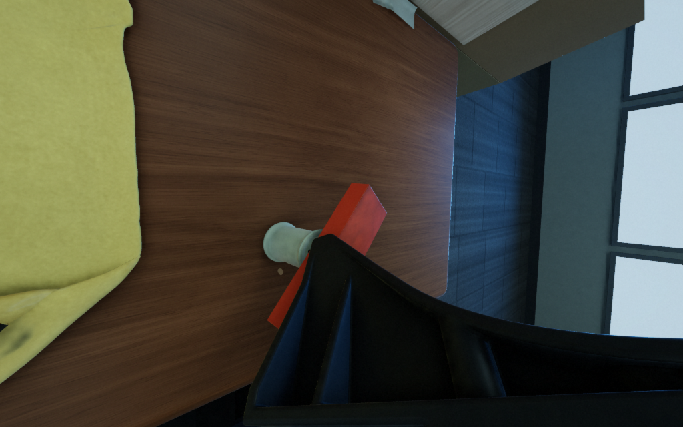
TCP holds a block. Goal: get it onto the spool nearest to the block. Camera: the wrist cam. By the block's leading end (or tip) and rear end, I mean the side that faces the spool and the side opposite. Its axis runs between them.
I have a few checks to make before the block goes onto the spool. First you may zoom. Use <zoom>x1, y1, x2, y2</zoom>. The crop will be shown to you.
<zoom>200, 110, 440, 350</zoom>
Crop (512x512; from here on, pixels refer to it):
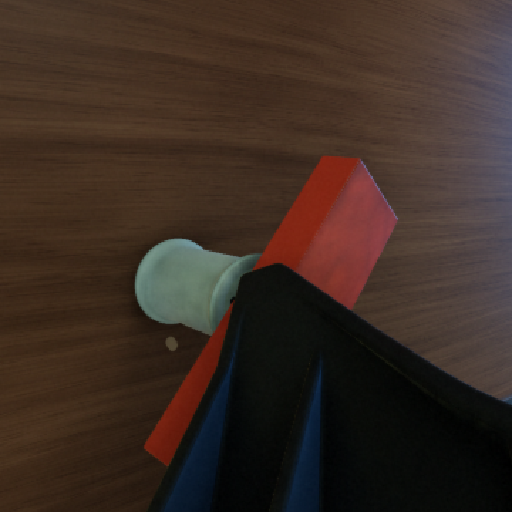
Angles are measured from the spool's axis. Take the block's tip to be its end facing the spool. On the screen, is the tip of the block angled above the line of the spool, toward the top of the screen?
Yes
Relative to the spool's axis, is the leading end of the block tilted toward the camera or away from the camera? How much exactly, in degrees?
Toward, 9°
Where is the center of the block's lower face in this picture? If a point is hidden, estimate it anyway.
[271, 310]
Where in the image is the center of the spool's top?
[257, 306]
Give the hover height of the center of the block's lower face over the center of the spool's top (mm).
7 mm
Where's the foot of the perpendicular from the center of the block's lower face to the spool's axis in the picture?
[272, 310]
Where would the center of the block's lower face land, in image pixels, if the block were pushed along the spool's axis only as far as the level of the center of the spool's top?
[256, 306]
